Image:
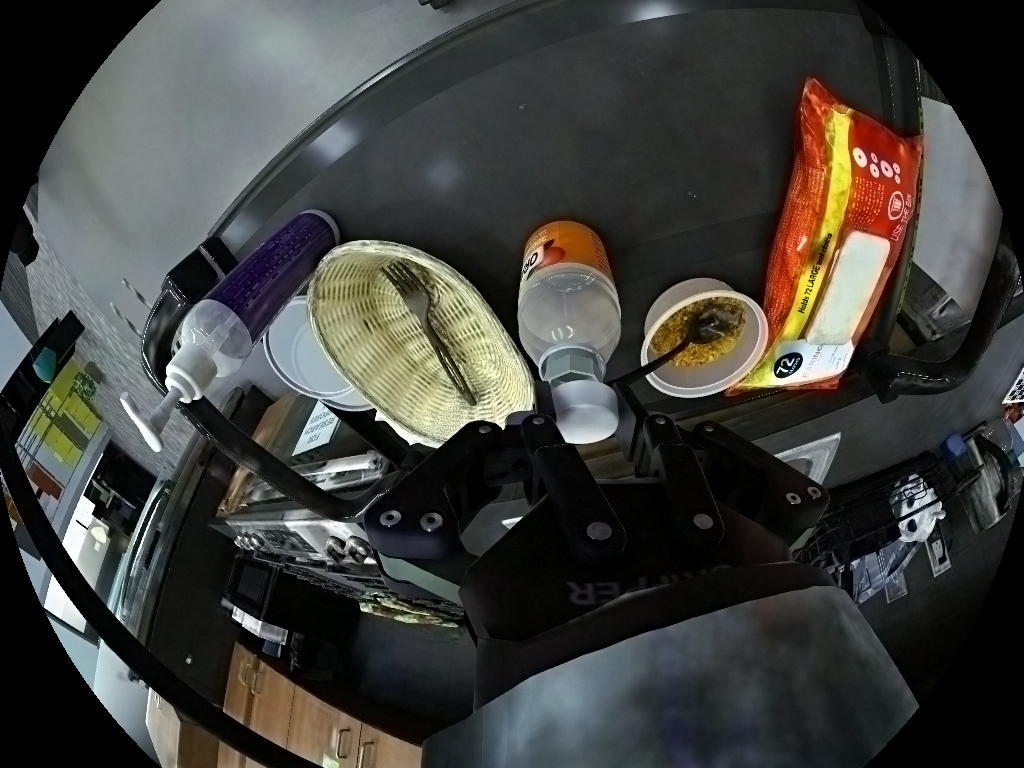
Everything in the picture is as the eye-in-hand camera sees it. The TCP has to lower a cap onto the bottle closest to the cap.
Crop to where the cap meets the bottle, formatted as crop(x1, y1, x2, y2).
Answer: crop(520, 340, 640, 460)
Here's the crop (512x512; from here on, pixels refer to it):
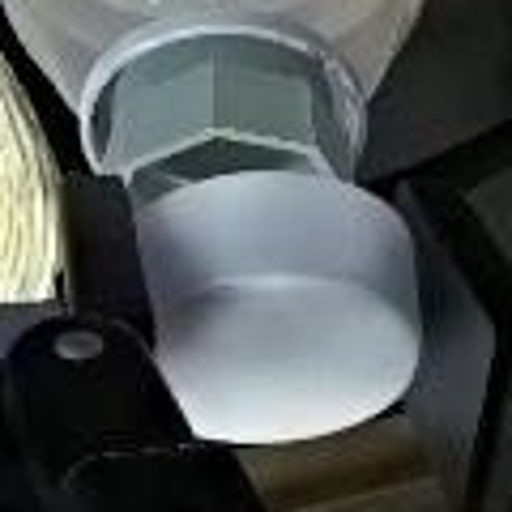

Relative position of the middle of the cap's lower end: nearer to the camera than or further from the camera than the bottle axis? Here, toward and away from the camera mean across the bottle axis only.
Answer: Further

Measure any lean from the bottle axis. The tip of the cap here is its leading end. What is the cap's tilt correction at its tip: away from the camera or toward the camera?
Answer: The tip needs 6° away from the camera.

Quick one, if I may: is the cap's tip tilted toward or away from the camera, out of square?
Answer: Toward

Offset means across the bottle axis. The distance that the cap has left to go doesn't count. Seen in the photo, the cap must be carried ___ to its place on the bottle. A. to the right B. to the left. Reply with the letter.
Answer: B

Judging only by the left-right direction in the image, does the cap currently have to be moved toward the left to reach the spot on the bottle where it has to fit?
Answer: Yes
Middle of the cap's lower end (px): (261, 264)
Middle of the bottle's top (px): (229, 220)
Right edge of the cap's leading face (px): (414, 255)
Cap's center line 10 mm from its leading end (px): (265, 341)
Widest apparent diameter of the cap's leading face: 306 px
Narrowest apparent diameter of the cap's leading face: 175 px
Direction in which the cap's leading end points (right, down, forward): [0.07, -0.79, 0.60]
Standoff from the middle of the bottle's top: 3.2 mm
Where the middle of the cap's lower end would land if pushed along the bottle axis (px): (260, 242)
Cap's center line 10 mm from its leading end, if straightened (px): (267, 335)
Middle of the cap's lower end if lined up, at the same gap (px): (230, 242)
